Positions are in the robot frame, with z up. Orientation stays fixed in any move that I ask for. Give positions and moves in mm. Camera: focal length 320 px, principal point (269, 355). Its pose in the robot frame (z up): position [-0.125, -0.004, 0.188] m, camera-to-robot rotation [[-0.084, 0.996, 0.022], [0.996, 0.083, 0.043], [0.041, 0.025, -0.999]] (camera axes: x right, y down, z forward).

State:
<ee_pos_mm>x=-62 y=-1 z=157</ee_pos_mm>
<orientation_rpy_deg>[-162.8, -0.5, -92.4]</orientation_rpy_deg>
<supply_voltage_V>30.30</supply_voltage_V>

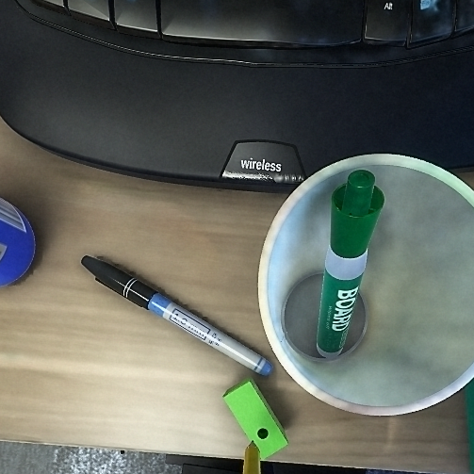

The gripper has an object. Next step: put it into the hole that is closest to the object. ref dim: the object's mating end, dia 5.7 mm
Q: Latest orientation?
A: [-162.8, -0.5, -92.4]
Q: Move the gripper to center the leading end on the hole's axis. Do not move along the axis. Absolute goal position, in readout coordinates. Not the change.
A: x=-62 y=5 z=157
